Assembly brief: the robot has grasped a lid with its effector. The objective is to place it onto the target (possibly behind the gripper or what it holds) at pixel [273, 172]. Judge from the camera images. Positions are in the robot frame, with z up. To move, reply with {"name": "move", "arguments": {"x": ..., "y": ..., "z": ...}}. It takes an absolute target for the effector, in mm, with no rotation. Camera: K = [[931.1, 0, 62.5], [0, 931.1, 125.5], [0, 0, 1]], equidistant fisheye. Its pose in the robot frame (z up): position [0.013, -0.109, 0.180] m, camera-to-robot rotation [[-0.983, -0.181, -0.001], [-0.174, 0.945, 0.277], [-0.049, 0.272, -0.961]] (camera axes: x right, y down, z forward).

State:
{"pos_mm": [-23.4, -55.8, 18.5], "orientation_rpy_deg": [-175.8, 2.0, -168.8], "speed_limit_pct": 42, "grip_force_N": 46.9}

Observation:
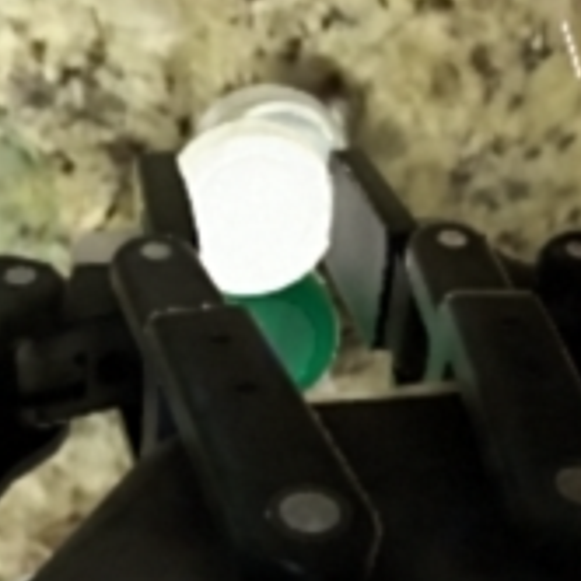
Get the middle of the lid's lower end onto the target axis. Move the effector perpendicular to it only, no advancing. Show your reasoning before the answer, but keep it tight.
Now at [-23.4, -55.8, 18.5]
Move by [-5.5, -4.0, 0.0]
x: -23.4 - 5.5 = -28.9
y: -55.8 - 4.0 = -59.8
z: 18.5 + 0.0 = 18.5
Final answer: {"name": "move", "arguments": {"x": -28.9, "y": -59.8, "z": 18.5}}

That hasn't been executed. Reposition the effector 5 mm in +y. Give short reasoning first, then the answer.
Now at [-23.4, -55.8, 18.5]
Move by [0.0, 5.0, 0.0]
x: -23.4 + 0.0 = -23.4
y: -55.8 + 5.0 = -50.8
z: 18.5 + 0.0 = 18.5
Final answer: {"name": "move", "arguments": {"x": -23.4, "y": -50.8, "z": 18.5}}
